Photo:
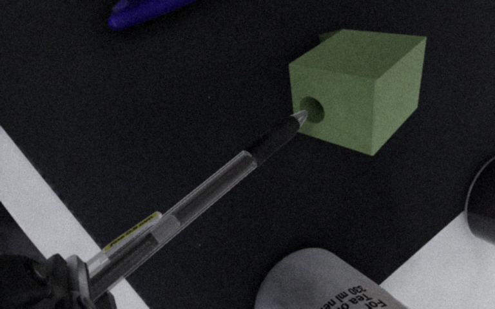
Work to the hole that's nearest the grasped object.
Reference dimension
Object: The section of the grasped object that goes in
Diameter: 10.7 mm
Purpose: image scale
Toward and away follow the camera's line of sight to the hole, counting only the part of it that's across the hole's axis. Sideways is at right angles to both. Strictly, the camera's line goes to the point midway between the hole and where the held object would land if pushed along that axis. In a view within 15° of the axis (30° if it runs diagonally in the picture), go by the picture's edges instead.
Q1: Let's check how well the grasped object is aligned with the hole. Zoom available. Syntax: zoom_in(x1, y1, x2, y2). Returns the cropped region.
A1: zoom_in(250, 50, 350, 150)
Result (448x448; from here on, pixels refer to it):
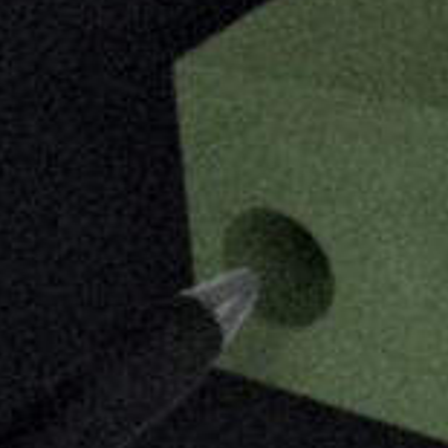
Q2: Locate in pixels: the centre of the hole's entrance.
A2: (276, 269)
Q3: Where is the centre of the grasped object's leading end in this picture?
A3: (249, 281)
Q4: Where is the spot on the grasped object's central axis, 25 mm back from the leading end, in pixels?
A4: (97, 405)
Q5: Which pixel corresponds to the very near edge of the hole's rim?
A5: (315, 238)
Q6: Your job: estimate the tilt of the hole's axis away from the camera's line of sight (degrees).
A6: 46 deg
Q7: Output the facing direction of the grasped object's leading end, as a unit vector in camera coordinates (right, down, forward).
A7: [0.72, -0.58, 0.39]
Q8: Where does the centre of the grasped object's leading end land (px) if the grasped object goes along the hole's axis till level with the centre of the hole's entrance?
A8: (288, 249)
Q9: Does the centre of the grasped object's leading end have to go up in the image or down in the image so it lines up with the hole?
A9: down
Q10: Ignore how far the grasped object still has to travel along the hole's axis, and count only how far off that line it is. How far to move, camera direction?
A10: 3 mm away from the camera.
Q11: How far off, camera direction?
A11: 3 mm too close to the camera.
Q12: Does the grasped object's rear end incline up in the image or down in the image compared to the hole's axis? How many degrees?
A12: down, 1 deg
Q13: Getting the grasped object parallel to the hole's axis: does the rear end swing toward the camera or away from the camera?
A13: toward
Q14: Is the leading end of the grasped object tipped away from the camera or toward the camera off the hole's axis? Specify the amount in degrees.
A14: toward, 9 deg
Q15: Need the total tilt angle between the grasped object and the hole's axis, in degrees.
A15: 9 deg
